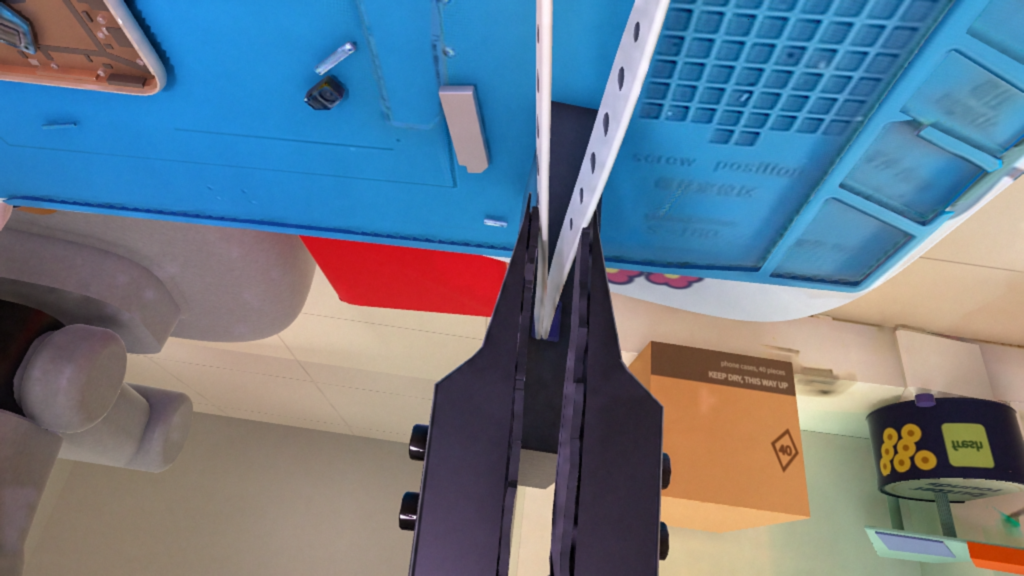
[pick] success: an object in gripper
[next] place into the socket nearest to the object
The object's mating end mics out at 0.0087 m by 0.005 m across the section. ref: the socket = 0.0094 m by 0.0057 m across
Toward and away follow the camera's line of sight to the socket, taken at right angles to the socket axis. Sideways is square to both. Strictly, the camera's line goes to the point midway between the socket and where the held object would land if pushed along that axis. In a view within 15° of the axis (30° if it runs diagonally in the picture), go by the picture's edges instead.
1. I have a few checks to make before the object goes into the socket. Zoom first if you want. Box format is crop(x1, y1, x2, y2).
crop(450, 230, 610, 390)
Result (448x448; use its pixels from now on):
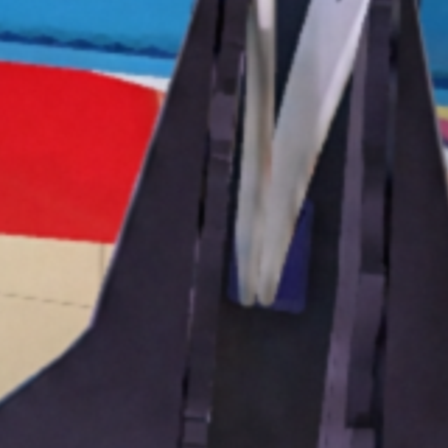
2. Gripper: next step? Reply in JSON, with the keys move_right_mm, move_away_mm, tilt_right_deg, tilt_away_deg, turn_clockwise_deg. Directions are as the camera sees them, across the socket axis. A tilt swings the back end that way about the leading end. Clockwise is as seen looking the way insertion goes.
{"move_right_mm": 0.7, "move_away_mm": 4.0, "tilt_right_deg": 6, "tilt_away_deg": 0, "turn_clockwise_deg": 9}
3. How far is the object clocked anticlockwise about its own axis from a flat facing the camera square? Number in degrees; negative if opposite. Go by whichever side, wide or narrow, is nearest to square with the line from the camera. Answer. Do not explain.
13
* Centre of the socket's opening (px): [271, 249]
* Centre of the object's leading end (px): [254, 266]
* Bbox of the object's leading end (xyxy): [234, 227, 274, 306]
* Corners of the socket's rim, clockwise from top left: [245, 197], [306, 207], [298, 302], [235, 291]
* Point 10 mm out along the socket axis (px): [294, 201]
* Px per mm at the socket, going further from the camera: 9.9
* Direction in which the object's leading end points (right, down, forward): [-0.04, 0.49, 0.87]
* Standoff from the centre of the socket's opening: 3.4 mm
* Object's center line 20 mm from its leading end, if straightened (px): [302, 163]
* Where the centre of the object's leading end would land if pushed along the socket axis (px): [247, 281]
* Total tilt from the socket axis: 6°
